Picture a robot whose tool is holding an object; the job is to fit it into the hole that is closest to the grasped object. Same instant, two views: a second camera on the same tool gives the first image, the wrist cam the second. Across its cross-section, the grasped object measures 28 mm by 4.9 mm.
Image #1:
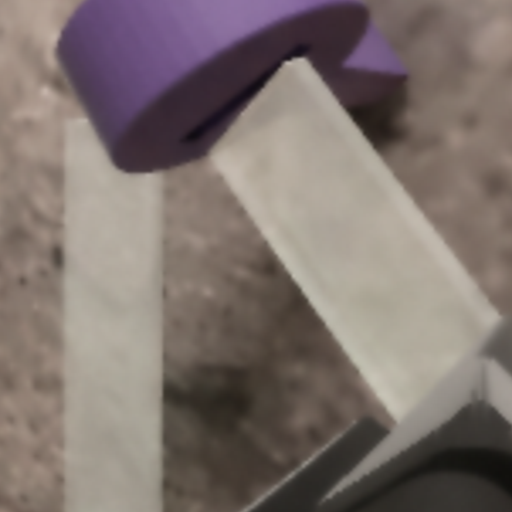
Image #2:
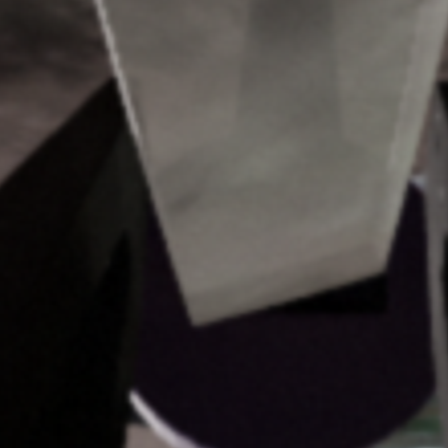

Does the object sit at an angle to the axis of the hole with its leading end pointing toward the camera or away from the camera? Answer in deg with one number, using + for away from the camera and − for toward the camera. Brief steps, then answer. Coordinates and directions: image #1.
If it were straight, the object would be seen about 74° from end-on
It's seen about 73° from end-on
Its tail end leans 74 - 73 = 1° toward the camera, so its leading end points away from the camera
Answer: 1
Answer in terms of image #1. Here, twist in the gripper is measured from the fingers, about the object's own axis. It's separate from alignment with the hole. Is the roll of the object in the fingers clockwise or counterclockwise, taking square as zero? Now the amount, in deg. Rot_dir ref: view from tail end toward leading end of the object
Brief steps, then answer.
Across its leading end, its midline runs from (215, 151) to (295, 57)
Square in the fingers, that would run from (200, 154) to (309, 55)
So it's rolled about 18° counterclockwise
Answer: 18° counterclockwise
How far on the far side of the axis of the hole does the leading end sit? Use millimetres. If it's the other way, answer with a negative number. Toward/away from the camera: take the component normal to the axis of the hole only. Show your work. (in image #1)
Image #1: leading end at (253, 106), hole at (245, 94)
Image #2: leading end at (285, 285), hole at (284, 291)
Let g be the gap along the axis, d the offset away from image #1's camera, and s the offset to the right in image #1
s ≈ 0.1 mm
In image #1 it looks 2.5 mm out along the axis: 0.96 g + 0.28 d = 2.5
In image #2 it looks 0.8 mm out along the axis: 0.25 g + 0.94 d + 0.23 s = 0.8
Solving: g = 2.6 mm, d = 0.1 mm
Answer: 0.1
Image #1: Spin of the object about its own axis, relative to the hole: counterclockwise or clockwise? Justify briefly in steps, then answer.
Across its leading end, its midline runs from (215, 151) to (295, 57)
Matched to the hole, that would run from (199, 154) to (310, 55)
So it's rolled about 18° counterclockwise
Answer: counterclockwise
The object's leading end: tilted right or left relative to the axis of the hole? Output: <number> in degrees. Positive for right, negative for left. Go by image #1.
-3
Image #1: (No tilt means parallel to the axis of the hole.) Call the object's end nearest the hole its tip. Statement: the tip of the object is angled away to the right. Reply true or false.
false
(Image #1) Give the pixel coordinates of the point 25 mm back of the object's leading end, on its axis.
(336, 221)
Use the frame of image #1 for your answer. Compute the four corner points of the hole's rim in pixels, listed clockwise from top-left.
(177, 142), (298, 44), (314, 45), (196, 140)
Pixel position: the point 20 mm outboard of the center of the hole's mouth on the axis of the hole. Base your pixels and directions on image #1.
(305, 190)
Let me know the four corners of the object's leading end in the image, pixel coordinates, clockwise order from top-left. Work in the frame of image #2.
(184, 295), (374, 242), (385, 272), (193, 327)
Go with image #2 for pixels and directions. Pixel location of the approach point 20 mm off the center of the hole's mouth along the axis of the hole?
(293, 253)
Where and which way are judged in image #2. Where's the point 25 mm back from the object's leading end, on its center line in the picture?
(284, 234)
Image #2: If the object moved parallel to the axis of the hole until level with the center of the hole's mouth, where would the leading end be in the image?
(283, 289)
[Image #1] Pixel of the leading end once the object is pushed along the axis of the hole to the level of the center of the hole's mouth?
(246, 94)
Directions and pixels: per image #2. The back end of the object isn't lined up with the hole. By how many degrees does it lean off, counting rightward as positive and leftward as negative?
-3°
